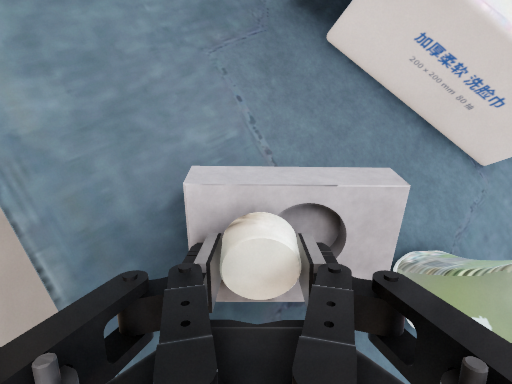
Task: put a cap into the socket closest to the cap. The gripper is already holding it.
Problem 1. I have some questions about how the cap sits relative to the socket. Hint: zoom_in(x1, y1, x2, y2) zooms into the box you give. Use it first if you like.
zoom_in(110, 84, 410, 384)
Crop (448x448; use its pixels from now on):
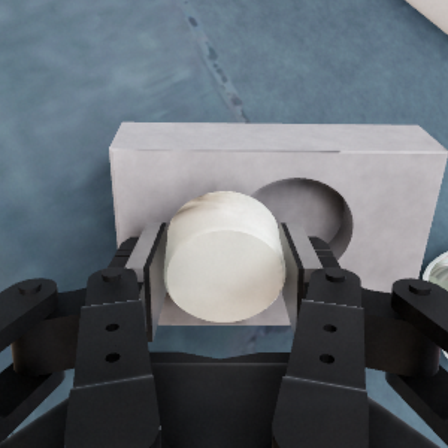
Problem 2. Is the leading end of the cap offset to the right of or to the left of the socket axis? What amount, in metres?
left, 0.0243 m
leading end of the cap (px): (223, 240)
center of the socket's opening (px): (292, 231)
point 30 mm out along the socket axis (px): (309, 288)
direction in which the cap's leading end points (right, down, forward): [-0.02, -0.44, 0.90]
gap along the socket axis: 0.0030 m
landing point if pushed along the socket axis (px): (222, 235)
